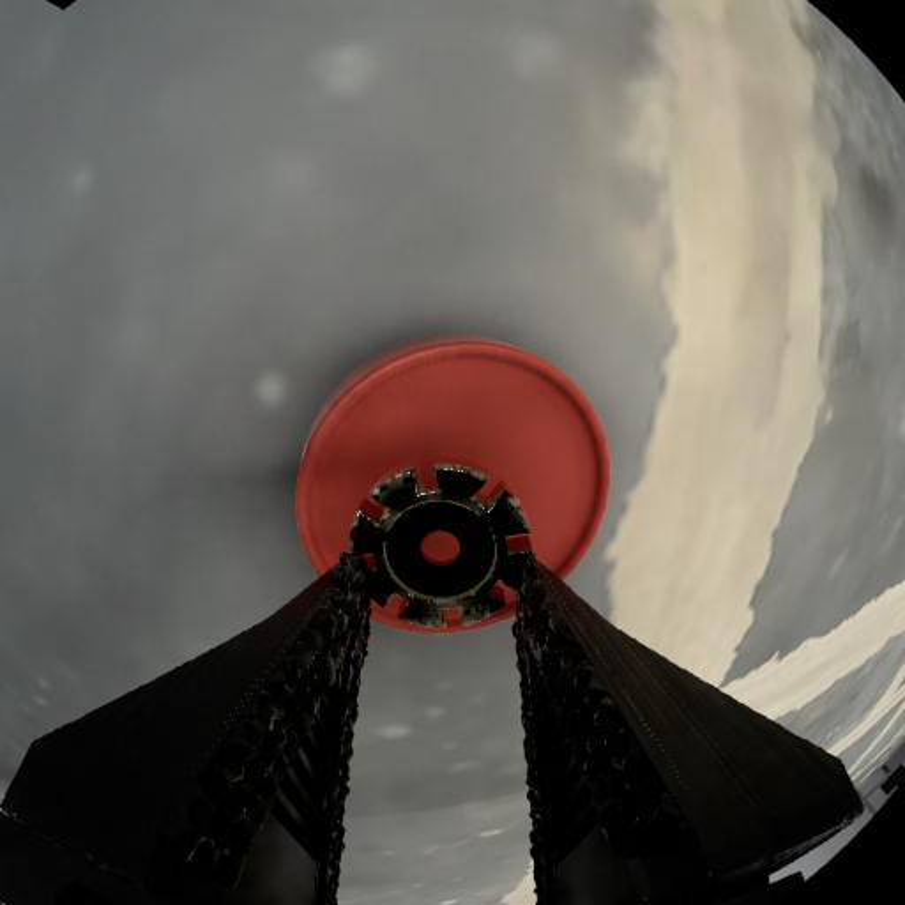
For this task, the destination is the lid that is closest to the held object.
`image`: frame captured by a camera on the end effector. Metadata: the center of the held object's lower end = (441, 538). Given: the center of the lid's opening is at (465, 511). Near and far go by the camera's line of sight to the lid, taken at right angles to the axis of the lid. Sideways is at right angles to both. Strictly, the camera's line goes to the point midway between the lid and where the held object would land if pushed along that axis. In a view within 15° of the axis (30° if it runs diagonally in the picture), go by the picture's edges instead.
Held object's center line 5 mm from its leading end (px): (440, 549)
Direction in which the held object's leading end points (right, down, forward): [0.01, -0.26, 0.97]
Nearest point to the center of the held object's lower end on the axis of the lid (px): (491, 564)
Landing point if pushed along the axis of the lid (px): (422, 487)

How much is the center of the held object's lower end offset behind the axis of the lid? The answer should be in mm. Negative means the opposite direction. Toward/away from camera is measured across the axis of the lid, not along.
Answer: -12

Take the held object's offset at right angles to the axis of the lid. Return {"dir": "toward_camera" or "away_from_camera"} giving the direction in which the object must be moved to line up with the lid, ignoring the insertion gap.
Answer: {"dir": "away_from_camera"}

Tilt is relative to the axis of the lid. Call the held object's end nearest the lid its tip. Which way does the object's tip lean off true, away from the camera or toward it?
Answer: Away

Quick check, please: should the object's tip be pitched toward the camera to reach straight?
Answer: Yes
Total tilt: 14°
